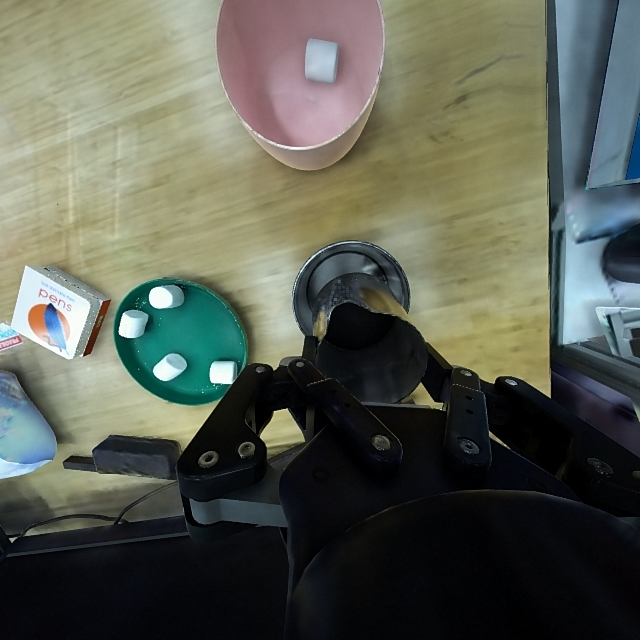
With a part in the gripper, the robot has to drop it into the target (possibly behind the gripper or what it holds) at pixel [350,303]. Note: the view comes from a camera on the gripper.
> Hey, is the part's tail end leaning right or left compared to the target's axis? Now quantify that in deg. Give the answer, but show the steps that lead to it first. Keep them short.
Leading end at [354, 314]
50 mm back along its center line: [362, 338]
If it were straight, that would be at [360, 331]
The difference has a component of 2.5 px right
At about 1.36 px/mm, that's 2.5 / 1.36 = 1.8 mm
Its tail end leans asin(1.8 / 50) = 2° that way, so its leading end points left
Final answer: 2 degrees right
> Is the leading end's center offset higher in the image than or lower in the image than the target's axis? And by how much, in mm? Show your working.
Leading end at [354, 314], target at [350, 303]
Gap along the axis ≈ 7.8 mm
Pushed straight in, it lands at [353, 312]
Its miss has a component of 9.3 px down in the image
Scale that way ≈ 1.01 px/mm
Offset = 9.3 / 1.01 = 9.2 mm
Final answer: 9.2 mm lower
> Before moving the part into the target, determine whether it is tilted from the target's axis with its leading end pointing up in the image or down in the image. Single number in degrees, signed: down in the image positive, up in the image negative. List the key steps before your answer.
Leading end at [354, 314]
50 mm back along its center line: [362, 338]
If it were straight, that would be at [360, 331]
The difference has a component of 7.1 px down in the image
At about 1.28 px/mm, that's 7.1 / 1.28 = 5.5 mm
Its tail end leans asin(5.5 / 50) = 6° that way, so its leading end points up in the image
Final answer: -6
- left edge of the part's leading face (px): [312, 314]
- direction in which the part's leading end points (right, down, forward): [0.02, -0.38, 0.92]
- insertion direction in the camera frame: [0.06, -0.27, 0.96]
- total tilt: 7 degrees
